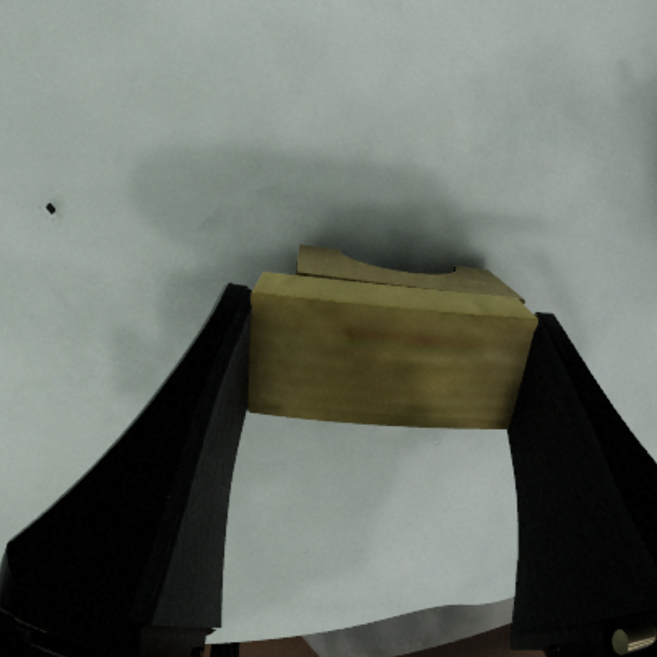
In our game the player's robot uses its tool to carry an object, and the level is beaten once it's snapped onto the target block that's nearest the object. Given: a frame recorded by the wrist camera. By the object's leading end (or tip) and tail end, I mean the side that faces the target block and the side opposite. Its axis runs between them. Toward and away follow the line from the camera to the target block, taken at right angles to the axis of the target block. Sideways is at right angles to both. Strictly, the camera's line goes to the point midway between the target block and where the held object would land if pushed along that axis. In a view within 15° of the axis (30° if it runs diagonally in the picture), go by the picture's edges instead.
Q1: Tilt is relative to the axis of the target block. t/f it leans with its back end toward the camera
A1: true
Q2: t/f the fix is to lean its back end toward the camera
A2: false
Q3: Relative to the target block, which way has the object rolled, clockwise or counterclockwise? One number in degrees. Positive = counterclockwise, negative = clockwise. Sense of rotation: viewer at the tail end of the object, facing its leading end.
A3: +2.5
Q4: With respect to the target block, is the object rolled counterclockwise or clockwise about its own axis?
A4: Counterclockwise
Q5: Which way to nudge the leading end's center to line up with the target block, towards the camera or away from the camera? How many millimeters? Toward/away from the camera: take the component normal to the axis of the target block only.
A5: 5 mm away
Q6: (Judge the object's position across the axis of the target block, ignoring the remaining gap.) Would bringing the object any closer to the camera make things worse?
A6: Yes
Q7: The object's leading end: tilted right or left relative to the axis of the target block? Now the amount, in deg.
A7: 3.5 degrees right
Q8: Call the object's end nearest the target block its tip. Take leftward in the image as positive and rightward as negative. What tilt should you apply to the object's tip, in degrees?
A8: 3.5°
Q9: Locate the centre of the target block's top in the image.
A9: (407, 341)
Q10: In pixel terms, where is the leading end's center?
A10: (386, 342)
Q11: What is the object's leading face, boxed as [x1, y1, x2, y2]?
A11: [257, 270, 517, 399]
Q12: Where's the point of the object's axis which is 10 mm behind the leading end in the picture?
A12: (390, 361)
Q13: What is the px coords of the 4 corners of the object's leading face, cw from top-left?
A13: (262, 270), (517, 296), (492, 399), (257, 381)
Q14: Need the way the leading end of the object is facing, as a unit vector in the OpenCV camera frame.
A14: [-0.08, -0.24, 0.97]
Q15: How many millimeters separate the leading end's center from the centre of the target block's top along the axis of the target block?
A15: 5 mm
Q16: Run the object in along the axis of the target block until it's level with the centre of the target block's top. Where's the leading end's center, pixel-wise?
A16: (382, 332)
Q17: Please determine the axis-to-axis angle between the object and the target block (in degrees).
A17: 4.0
